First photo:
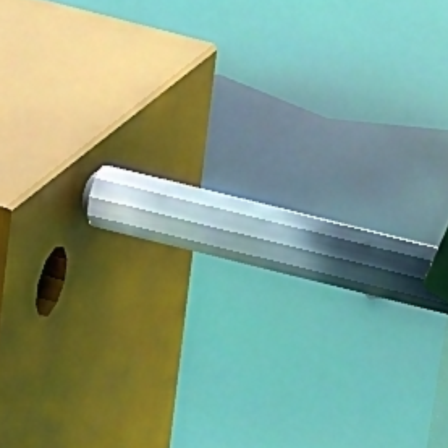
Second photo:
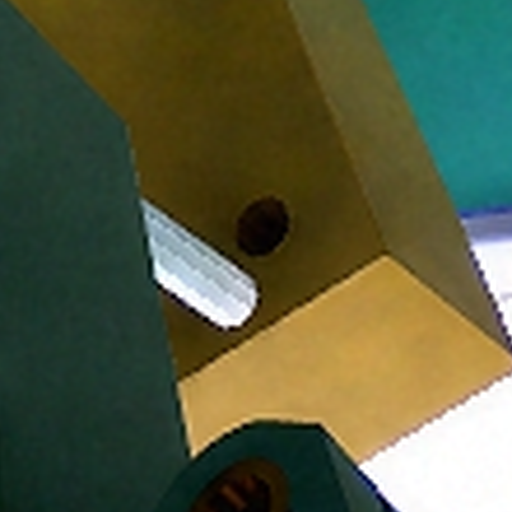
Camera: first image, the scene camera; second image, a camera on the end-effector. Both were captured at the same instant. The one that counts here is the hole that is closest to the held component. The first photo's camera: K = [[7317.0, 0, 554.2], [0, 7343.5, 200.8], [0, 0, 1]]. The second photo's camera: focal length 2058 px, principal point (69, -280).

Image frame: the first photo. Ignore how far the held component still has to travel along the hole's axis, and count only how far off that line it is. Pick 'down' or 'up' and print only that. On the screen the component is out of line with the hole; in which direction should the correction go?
down
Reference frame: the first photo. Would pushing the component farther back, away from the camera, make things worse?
Yes
